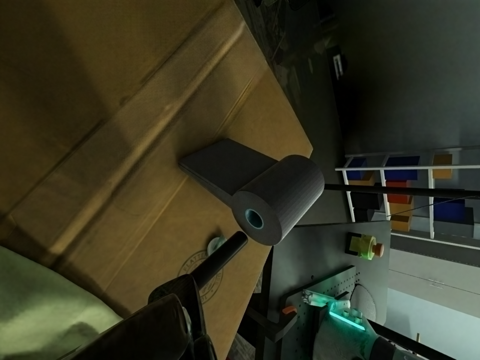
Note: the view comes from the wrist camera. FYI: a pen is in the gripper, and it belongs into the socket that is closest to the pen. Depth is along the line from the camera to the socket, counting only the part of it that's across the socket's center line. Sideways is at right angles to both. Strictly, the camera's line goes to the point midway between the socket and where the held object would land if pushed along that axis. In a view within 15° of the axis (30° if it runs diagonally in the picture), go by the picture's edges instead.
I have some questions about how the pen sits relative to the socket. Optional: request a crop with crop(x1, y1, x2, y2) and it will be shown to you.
crop(170, 200, 280, 310)
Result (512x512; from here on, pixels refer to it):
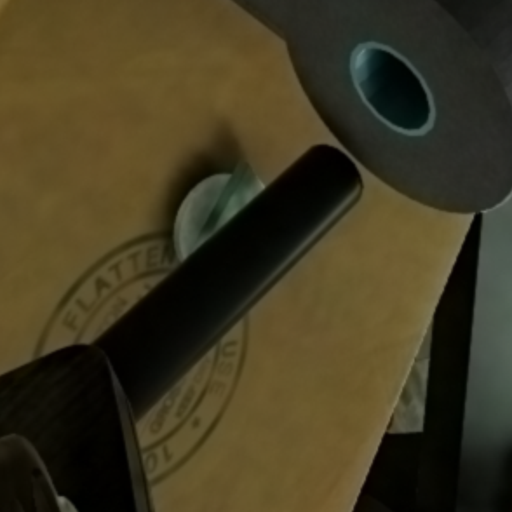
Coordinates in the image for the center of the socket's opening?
x=391, y=89
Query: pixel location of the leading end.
x=340, y=168
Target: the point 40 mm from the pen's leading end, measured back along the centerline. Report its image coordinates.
x=131, y=367
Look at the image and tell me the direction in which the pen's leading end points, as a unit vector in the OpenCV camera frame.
[0.64, -0.42, 0.64]
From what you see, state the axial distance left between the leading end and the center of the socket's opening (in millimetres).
1.1 mm
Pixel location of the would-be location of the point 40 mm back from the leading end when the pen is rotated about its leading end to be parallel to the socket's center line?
x=127, y=368
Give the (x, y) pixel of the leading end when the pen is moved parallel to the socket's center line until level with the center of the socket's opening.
x=345, y=164
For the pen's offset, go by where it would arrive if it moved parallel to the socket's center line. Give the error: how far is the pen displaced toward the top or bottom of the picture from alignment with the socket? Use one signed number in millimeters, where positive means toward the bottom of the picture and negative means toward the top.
+3.2 mm
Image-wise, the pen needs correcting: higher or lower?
Higher
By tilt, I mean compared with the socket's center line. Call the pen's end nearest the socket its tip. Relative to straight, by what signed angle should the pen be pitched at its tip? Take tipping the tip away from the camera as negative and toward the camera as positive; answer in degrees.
+3°
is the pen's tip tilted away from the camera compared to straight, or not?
yes
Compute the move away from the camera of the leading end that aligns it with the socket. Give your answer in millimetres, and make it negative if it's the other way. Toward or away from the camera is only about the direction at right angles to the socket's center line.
-22.5
